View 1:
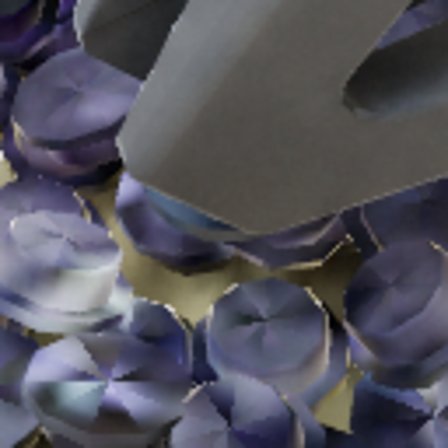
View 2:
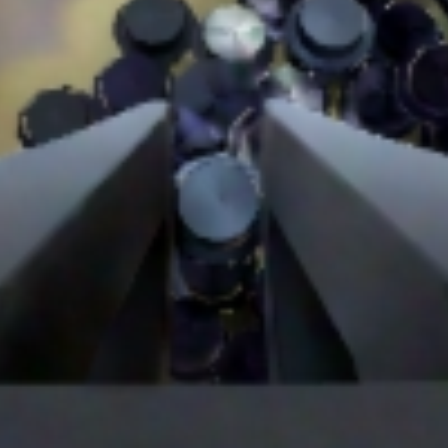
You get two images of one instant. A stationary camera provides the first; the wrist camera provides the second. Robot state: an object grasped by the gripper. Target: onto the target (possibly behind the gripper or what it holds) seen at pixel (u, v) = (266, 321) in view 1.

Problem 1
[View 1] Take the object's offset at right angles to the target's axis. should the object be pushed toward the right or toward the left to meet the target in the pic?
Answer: toward the right

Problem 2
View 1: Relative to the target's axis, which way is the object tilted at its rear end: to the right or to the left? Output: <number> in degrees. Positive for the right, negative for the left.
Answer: 2
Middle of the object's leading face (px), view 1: (229, 173)
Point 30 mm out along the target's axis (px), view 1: (239, 64)
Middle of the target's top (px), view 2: (213, 261)
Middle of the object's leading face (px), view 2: (217, 211)
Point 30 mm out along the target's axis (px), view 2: (216, 194)
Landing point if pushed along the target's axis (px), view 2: (215, 250)
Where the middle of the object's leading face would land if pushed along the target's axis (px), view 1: (246, 323)

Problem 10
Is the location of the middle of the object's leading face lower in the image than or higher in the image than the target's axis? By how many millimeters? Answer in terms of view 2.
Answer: Higher, 2 mm

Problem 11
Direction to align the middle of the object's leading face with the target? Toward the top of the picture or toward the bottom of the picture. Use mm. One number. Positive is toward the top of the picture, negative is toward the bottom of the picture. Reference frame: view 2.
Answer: -2
